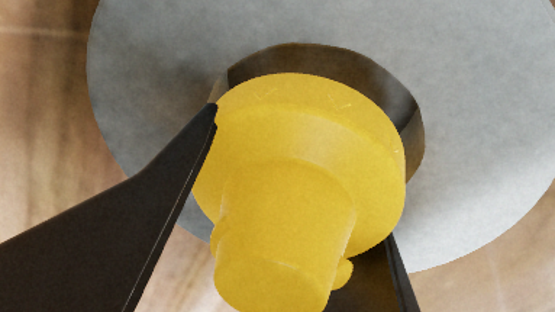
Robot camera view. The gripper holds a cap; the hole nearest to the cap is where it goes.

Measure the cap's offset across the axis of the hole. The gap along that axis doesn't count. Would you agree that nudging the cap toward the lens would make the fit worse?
No
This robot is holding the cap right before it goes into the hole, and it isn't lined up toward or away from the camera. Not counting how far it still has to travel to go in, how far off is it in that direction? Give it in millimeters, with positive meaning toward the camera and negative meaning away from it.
-4 mm
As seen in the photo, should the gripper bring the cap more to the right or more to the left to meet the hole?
It should bring it more to the right.
